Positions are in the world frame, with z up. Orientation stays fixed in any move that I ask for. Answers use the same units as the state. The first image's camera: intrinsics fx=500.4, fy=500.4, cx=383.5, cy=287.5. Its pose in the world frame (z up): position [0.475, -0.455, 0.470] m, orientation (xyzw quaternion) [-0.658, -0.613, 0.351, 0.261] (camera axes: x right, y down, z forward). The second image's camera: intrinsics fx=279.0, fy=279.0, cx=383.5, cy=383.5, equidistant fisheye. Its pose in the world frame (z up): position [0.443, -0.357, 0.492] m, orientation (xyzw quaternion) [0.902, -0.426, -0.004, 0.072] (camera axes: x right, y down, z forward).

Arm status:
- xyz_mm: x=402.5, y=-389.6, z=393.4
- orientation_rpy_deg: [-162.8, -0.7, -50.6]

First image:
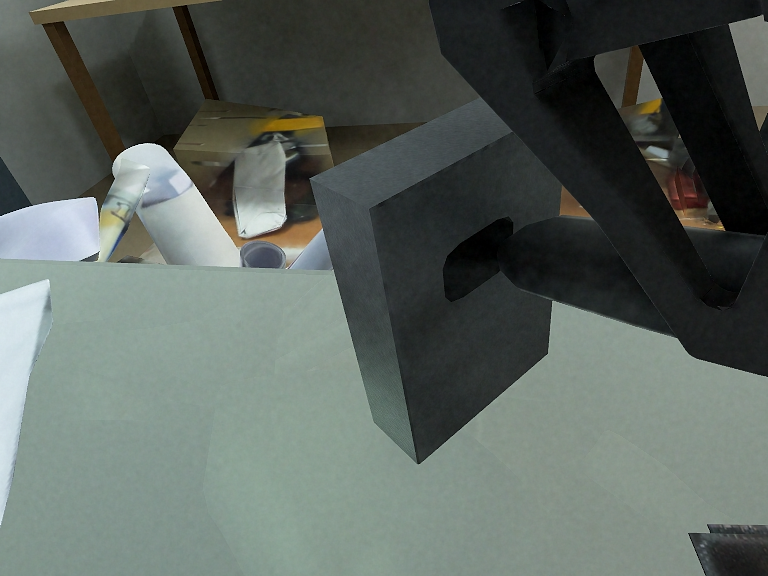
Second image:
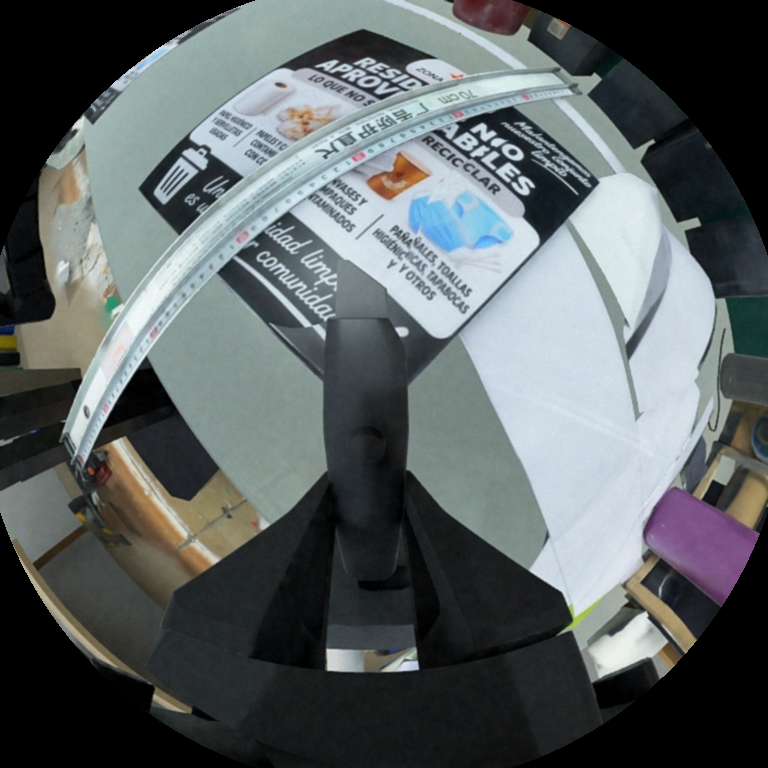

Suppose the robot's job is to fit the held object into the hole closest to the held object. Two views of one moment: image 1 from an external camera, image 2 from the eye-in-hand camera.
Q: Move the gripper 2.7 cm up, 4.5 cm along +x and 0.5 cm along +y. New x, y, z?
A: x=447.5, y=-384.6, z=420.4
